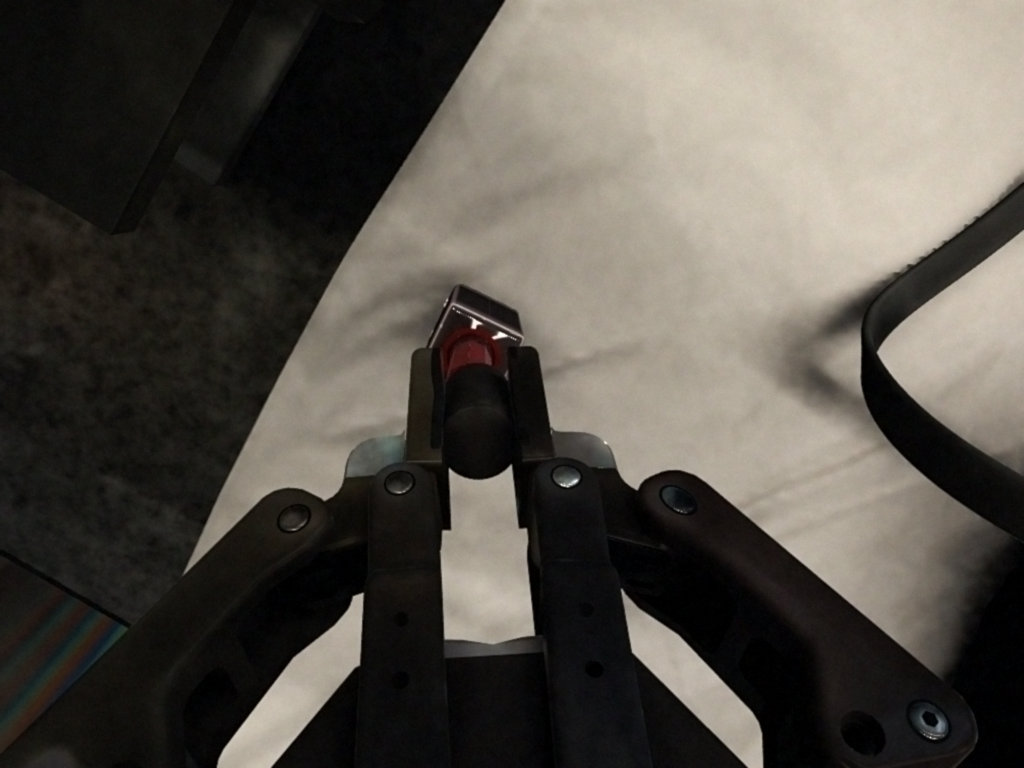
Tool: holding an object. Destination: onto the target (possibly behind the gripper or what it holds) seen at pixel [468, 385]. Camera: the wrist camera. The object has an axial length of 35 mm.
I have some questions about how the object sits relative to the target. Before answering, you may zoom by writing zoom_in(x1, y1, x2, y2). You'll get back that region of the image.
zoom_in(370, 340, 540, 510)
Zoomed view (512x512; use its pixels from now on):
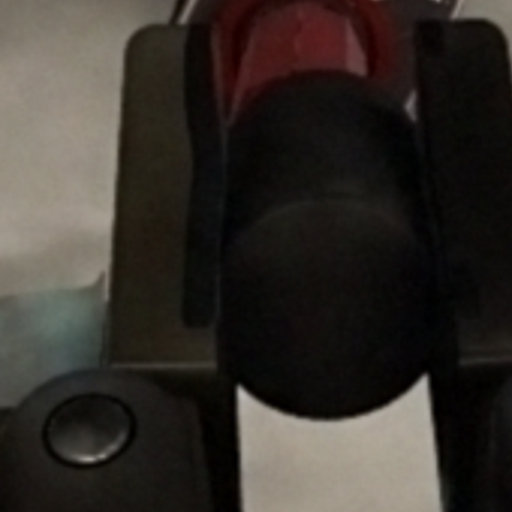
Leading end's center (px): (324, 164)
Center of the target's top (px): (296, 137)
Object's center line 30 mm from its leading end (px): (327, 286)
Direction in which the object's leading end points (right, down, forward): [-0.05, -0.27, 0.96]
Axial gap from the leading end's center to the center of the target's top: 14.8 mm
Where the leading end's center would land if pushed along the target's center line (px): (324, 115)
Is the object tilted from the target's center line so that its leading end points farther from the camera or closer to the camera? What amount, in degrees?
Farther, 0.6°
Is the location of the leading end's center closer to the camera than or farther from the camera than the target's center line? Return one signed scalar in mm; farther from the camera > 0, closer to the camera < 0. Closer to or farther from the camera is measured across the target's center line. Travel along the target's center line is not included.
-2.1
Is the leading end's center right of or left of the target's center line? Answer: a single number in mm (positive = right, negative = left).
2.5
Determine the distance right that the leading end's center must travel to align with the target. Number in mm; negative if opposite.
-2.5
